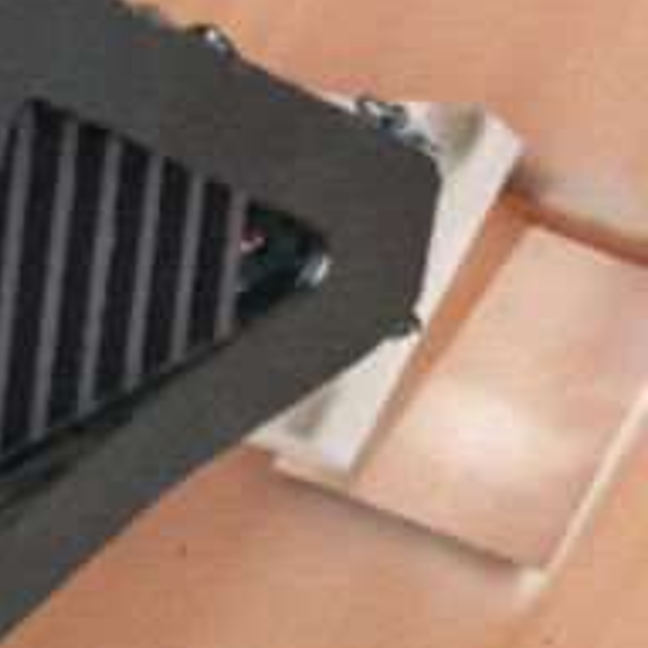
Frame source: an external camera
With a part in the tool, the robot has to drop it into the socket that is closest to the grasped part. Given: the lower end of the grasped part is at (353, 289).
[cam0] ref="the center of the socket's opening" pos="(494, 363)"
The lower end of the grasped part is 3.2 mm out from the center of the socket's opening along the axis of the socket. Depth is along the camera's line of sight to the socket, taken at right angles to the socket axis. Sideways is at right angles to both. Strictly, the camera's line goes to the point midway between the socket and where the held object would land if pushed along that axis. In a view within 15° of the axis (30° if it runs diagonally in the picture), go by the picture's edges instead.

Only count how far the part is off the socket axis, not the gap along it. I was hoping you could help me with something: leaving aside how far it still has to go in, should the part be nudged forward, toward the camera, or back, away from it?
forward
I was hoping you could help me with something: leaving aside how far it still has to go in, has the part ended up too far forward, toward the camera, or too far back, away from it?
back
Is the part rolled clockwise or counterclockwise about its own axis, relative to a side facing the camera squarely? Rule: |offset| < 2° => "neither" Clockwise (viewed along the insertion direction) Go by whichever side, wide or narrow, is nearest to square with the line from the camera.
counterclockwise
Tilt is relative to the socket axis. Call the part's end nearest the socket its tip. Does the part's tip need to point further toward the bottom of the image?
No
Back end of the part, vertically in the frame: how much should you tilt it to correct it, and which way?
2°, down
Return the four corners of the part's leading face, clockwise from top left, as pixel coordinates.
(356, 111), (528, 143), (350, 475), (183, 430)
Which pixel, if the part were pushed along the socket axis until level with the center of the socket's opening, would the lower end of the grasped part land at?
(375, 306)
